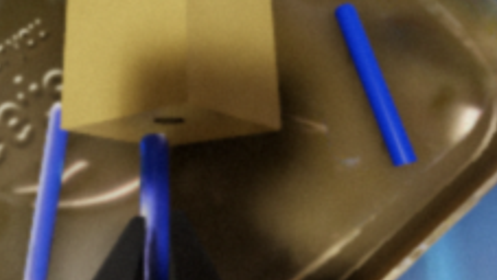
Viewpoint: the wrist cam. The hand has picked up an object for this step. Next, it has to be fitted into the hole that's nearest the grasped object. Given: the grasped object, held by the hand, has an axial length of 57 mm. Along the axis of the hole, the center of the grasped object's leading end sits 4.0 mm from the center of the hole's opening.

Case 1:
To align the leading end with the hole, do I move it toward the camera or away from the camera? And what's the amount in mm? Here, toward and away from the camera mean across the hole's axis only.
Can't tell exactly from this view: probably between 0.0 mm and 11.0 mm away. I'd look again from closer, or from another side.
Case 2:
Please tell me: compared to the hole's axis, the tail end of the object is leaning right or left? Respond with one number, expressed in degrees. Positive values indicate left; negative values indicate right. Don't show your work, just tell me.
0
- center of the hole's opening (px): (169, 120)
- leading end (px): (154, 133)
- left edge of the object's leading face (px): (140, 133)
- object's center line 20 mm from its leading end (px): (155, 219)
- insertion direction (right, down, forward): [0.00, -0.96, 0.29]
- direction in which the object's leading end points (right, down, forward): [0.00, -0.99, 0.14]
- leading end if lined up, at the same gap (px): (169, 136)
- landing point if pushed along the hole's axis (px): (154, 117)
